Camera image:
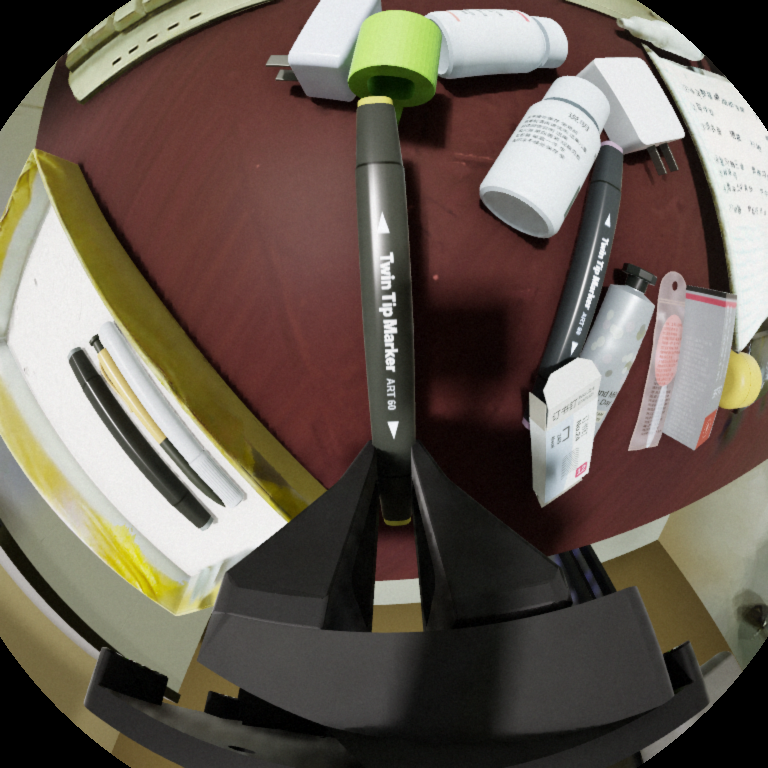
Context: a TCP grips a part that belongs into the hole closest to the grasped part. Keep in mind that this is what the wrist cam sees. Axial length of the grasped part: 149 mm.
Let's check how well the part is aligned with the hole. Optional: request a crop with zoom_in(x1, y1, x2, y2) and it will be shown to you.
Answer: zoom_in(240, 0, 490, 250)
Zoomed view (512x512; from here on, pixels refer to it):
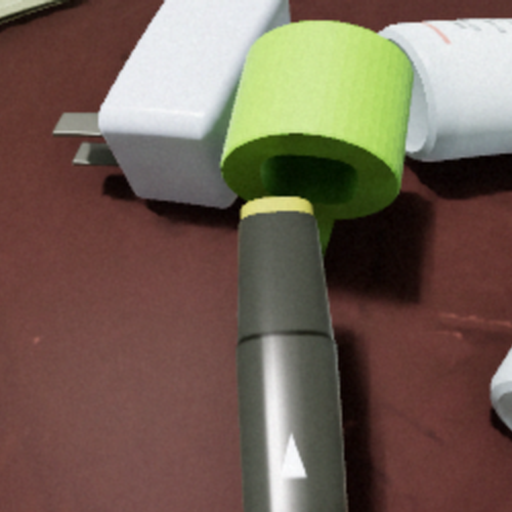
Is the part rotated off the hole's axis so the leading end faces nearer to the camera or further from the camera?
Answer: further
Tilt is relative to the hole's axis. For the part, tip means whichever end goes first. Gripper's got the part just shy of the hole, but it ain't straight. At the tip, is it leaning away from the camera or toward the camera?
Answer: Away
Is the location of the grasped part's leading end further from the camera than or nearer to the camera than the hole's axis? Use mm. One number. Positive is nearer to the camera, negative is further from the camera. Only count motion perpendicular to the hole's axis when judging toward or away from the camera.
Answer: +3.3
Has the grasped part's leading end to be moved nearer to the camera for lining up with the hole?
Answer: no
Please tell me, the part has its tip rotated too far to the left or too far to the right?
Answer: Too far to the left.
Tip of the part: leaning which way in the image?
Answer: Left
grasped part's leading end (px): [276, 212]
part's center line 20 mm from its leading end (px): [283, 318]
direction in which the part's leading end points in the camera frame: [-0.06, -0.95, -0.32]
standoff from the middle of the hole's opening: 9.6 mm
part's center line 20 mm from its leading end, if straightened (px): [258, 318]
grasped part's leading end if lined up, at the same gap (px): [302, 224]
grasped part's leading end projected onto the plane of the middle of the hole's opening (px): [285, 167]
